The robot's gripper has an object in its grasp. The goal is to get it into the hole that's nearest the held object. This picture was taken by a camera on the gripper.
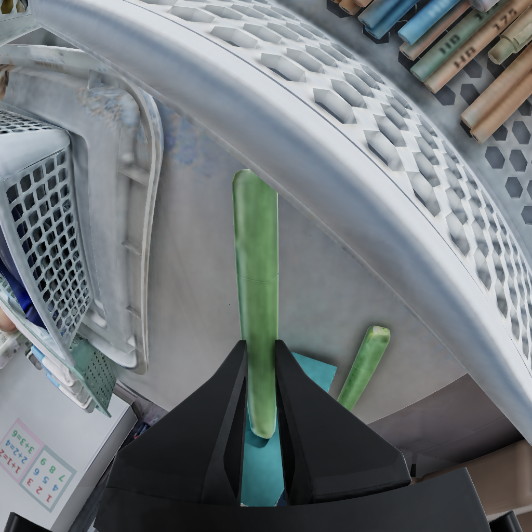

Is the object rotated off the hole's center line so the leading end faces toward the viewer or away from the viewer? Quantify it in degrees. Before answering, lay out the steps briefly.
Leading end at (263, 432)
50 mm back along its center line: (261, 380)
If it were straight, that would be at (260, 399)
The difference has a component of 19.6 px away from the viewer
At about 1.83 px/mm, that's 19.6 / 1.83 = 10.7 mm
Its tail end leans asin(10.7 / 50) = 12° that way, so its leading end points toward the viewer
So: Toward, 12 degrees
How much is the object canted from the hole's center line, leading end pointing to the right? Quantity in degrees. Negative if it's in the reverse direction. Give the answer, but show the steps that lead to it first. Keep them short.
Leading end at (263, 432)
50 mm back along its center line: (261, 380)
If it were straight, that would be at (260, 399)
The difference has a component of 2.8 px to the right
At about 2.13 px/mm, that's 2.8 / 2.13 = 1.3 mm
Its tail end leans asin(1.3 / 50) = 1° that way, so its leading end points to the left
So: -1
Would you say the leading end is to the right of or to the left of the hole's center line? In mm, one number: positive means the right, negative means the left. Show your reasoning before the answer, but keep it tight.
Leading end at (263, 432), hole at (254, 434)
Gap along the axis ≈ 3.3 mm
Pushed straight in, it lands at (263, 433)
Its miss has a component of 8.9 px to the right
Scale that way ≈ 1.62 px/mm
Offset = 8.9 / 1.62 = 5.5 mm
So: 5.5
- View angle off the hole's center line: 18 degrees
